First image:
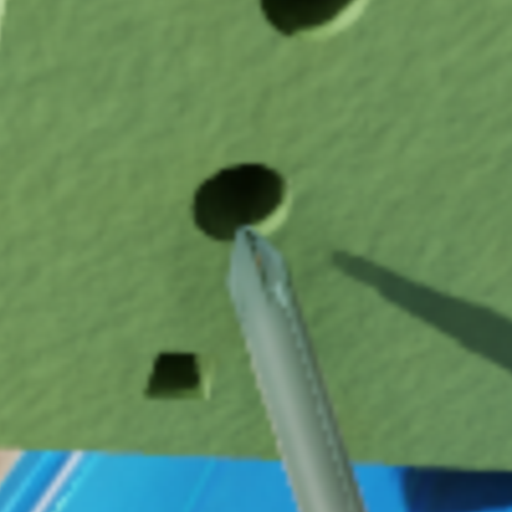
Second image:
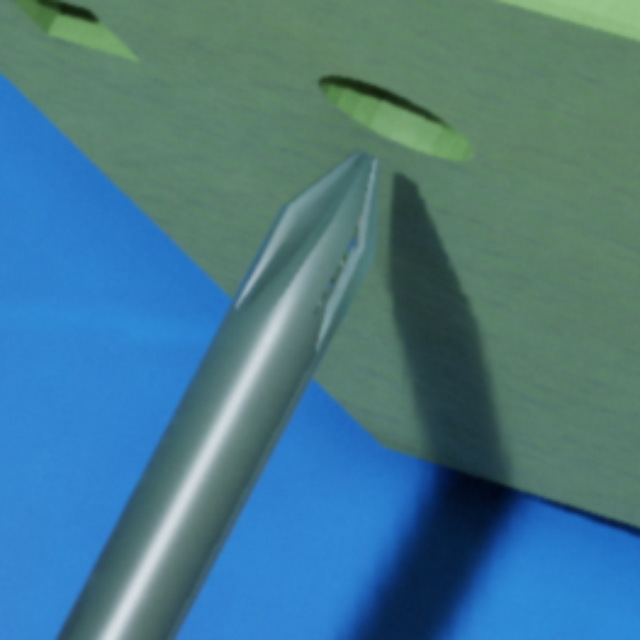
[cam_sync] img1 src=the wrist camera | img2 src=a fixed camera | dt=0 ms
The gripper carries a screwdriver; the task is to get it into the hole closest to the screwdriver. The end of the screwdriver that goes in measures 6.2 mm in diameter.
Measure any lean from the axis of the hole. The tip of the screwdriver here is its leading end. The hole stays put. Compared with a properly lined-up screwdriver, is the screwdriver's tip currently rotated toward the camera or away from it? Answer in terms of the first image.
The tip is rotated 5.7° toward the camera.
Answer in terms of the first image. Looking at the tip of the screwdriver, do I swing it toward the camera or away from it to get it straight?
Away
